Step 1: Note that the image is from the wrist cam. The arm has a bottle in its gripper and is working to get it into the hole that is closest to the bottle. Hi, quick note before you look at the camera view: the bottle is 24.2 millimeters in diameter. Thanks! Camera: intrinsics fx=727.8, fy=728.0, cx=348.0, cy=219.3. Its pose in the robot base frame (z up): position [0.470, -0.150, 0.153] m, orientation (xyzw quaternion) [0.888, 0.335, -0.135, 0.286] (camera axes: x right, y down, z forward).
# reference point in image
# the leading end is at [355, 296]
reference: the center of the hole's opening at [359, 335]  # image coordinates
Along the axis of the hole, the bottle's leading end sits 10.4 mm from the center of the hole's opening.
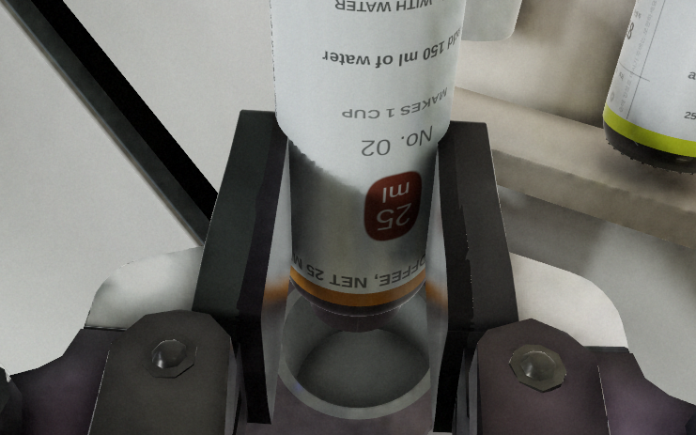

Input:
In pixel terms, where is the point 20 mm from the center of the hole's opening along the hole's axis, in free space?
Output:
[354, 272]

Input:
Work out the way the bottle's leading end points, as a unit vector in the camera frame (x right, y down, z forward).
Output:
[-0.02, 0.75, 0.66]

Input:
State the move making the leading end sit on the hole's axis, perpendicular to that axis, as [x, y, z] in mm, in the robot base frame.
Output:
[1.0, -0.1, 1.3]

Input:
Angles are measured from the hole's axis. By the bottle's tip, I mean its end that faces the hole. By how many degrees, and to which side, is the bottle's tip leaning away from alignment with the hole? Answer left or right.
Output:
5 degrees, left

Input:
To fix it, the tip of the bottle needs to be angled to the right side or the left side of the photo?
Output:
It needs to be angled to the right side.

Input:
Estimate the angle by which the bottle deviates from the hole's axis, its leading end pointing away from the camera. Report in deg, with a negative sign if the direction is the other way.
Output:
-9

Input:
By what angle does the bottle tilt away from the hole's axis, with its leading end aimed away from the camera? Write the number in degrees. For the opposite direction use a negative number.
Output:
-9

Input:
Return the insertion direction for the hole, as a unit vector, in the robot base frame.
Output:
[0.42, -0.82, -0.38]

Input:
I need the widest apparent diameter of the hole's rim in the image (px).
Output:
155 px

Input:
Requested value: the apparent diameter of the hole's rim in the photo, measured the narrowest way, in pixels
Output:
136 px

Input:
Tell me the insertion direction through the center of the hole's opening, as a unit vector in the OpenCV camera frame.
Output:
[0.05, 0.63, 0.78]

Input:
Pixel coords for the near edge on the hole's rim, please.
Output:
[365, 407]

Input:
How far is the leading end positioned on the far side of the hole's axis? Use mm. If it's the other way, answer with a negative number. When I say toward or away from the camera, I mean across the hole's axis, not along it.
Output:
2

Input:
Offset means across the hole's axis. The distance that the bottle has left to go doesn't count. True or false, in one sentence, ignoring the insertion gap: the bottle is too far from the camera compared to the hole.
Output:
True, it is too far from the camera.

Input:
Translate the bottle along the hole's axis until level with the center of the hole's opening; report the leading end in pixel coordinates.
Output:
[358, 327]

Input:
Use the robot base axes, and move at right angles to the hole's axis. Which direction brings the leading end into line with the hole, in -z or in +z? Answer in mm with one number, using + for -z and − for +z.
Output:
-1

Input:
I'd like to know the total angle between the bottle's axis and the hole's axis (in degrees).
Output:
10 degrees
